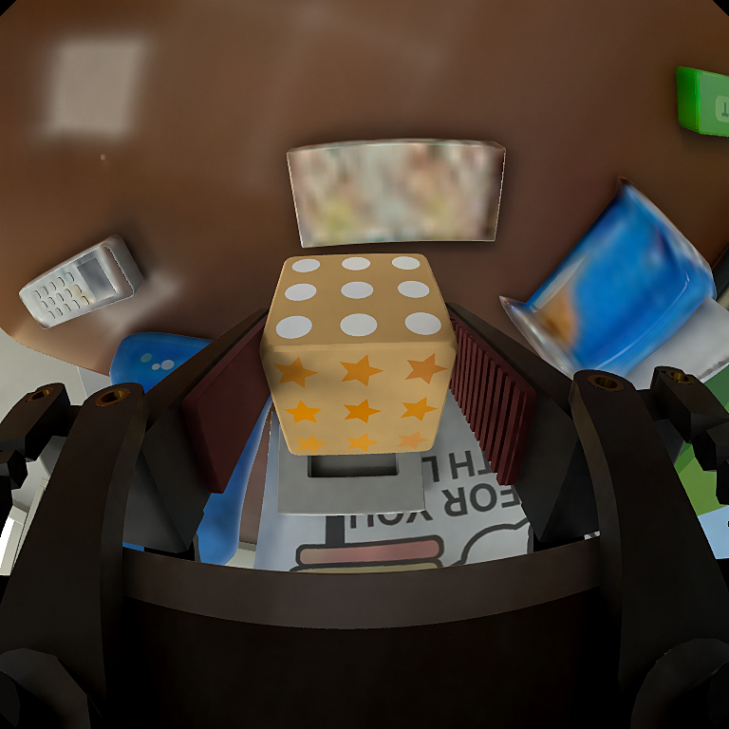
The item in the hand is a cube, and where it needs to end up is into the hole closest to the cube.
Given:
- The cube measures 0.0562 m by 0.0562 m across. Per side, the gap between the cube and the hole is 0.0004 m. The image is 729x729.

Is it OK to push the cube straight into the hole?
Not yet. Swing the cube's back end 19 deg toward the bottom of the picture, pivoting on its leading end. Shift the cube 5.8 mm to the left and 4.9 mm toward the top of the picture. Then slide it straight in.
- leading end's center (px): (359, 400)
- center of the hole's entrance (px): (352, 432)
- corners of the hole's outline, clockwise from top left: (308, 392), (393, 390), (399, 475), (307, 477)
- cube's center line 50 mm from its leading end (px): (357, 305)
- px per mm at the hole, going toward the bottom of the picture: 1.5
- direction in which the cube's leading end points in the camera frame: [0.00, 0.71, 0.70]
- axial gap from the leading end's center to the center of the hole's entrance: 72.4 mm
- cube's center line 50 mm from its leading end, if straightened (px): (356, 342)
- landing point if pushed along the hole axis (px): (361, 440)
